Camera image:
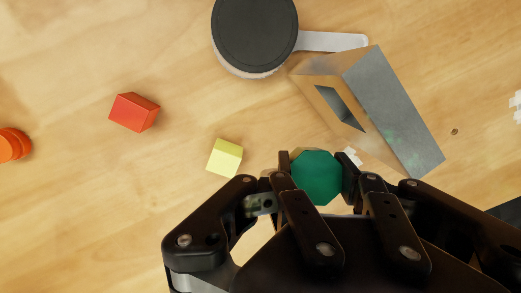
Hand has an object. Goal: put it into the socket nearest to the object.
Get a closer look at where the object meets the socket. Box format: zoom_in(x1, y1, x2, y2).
zoom_in(230, 30, 470, 270)
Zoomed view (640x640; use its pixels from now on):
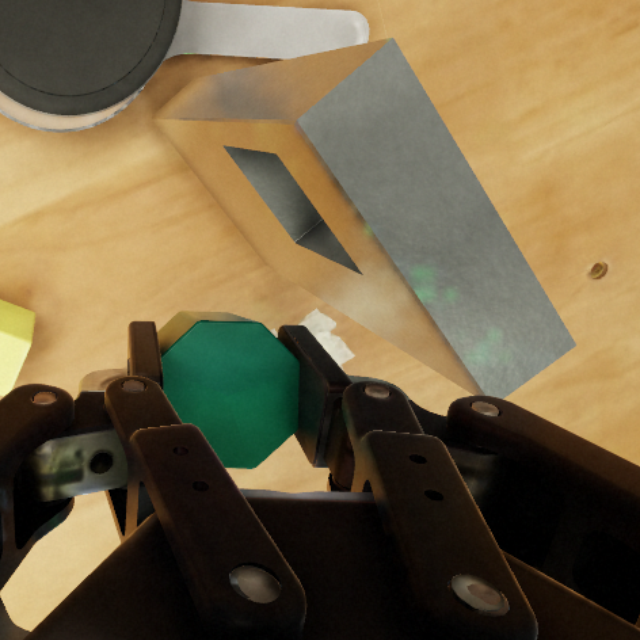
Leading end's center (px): (263, 336)
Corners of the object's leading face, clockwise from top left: (226, 308), (257, 317), (309, 371), (267, 351)
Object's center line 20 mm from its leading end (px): (210, 385)
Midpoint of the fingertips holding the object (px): (213, 353)
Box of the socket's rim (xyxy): [222, 145, 363, 275]
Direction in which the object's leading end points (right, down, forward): [0.72, -0.70, -0.07]
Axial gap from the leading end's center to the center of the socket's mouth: 29.4 mm
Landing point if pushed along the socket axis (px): (348, 267)
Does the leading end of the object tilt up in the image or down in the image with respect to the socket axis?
Up
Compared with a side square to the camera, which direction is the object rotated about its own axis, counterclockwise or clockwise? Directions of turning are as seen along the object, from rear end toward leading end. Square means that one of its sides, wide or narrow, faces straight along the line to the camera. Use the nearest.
Clockwise
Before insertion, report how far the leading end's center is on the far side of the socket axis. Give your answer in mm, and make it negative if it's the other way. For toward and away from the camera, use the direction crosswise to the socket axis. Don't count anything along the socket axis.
-3.7
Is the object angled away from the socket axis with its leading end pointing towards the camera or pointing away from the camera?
Away
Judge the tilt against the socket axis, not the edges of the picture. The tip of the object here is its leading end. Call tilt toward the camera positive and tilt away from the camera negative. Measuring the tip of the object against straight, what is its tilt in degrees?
-3.5°
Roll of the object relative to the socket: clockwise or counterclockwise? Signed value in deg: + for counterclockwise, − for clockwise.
15.7
